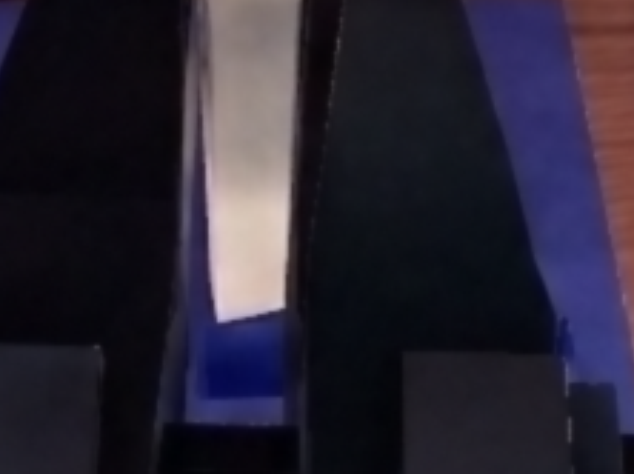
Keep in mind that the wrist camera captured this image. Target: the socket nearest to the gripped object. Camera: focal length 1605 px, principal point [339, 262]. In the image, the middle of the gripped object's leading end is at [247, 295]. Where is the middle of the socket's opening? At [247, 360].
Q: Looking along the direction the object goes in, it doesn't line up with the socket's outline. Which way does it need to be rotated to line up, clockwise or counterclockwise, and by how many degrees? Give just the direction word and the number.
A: clockwise 8

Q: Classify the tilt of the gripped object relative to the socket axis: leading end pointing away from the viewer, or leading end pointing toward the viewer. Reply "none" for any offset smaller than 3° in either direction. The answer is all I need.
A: Away

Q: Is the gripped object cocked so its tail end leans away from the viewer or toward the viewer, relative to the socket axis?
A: Toward
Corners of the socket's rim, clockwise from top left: [194, 325], [299, 322], [302, 396], [194, 399]
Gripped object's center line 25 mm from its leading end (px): [244, 197]

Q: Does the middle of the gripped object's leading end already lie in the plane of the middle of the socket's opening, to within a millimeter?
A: No
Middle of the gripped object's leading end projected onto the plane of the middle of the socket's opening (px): [248, 360]
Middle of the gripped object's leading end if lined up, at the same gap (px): [246, 295]
